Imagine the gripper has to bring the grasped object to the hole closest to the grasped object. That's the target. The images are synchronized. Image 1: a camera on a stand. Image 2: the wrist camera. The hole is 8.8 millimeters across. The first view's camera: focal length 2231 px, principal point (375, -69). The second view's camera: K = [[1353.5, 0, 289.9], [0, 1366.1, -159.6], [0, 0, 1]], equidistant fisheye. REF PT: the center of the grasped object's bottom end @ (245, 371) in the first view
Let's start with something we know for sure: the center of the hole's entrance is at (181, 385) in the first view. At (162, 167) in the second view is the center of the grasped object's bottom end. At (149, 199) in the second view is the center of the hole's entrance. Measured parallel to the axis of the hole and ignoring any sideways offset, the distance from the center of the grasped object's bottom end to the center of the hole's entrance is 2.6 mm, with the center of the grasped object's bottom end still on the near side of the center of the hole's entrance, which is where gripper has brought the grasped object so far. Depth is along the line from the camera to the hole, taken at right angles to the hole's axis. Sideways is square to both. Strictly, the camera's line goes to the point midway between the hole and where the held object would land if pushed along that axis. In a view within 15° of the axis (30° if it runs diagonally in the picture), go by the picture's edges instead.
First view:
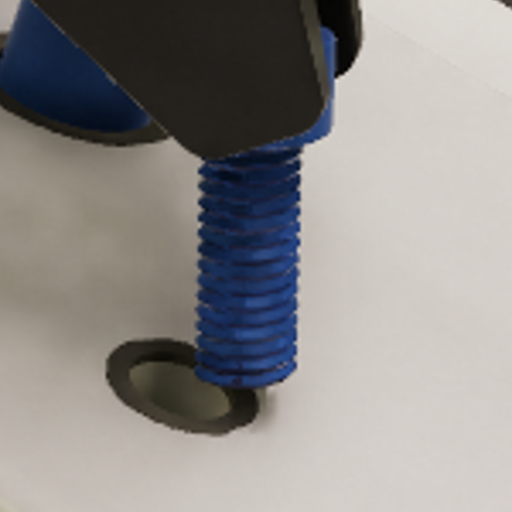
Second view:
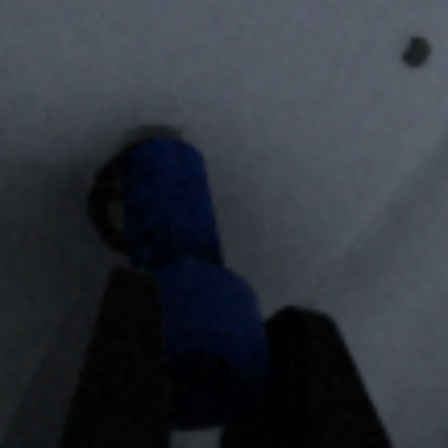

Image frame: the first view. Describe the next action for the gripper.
Tilt the grasped object's tail end 19.1 deg right and 8.9 deg toward the camera, pivoting on its leading end. Move the grasped object 4.4 mm left and 1.1 mm toward the camera. Then push it straight in.
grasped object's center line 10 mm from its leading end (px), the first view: (248, 252)
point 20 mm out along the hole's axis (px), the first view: (262, 174)
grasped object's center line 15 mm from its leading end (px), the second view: (177, 274)
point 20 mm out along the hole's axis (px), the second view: (226, 290)
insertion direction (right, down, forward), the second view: [-0.42, -0.16, 0.89]
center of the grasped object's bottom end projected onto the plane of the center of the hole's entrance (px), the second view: (153, 157)
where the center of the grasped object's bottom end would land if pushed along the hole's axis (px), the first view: (235, 398)
